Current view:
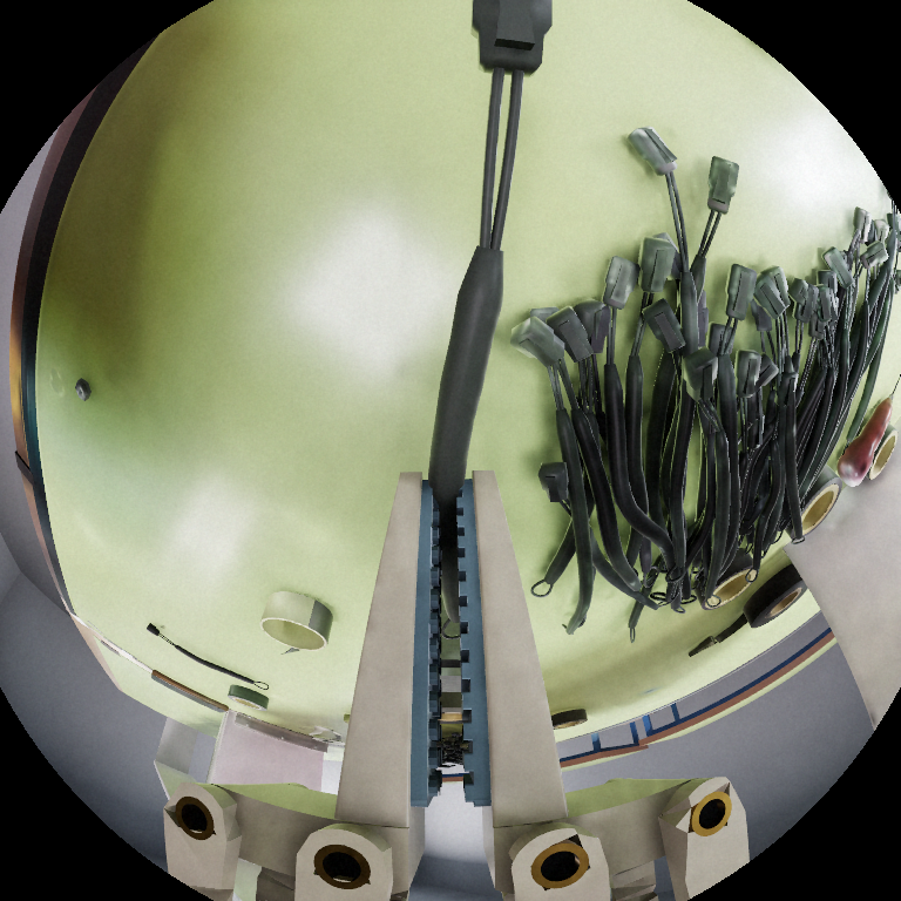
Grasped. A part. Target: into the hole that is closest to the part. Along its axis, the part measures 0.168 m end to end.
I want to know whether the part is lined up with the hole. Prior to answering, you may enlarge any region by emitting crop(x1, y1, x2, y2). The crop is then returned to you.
crop(390, 580, 510, 700)
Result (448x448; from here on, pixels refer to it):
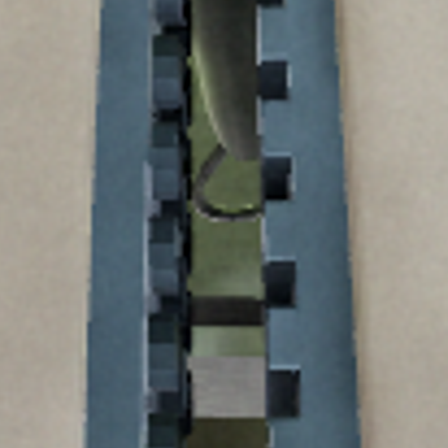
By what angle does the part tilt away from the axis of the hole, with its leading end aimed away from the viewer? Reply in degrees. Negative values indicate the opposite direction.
6
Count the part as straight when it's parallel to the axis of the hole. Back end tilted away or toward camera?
toward
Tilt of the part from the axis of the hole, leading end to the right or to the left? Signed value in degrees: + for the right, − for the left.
0
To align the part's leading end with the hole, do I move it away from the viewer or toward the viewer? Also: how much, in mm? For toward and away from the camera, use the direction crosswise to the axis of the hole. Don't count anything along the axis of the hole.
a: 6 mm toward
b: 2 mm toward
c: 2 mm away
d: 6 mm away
a
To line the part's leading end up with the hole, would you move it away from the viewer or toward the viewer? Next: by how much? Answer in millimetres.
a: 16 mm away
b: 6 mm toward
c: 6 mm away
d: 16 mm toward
b
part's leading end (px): [232, 217]
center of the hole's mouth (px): [223, 311]
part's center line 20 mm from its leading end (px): [238, 148]
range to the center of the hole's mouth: 15.1 cm
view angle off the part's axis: 19°
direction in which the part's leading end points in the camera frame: [-0.02, 0.76, 0.64]
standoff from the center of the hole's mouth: 13 mm
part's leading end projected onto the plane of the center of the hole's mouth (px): [227, 263]
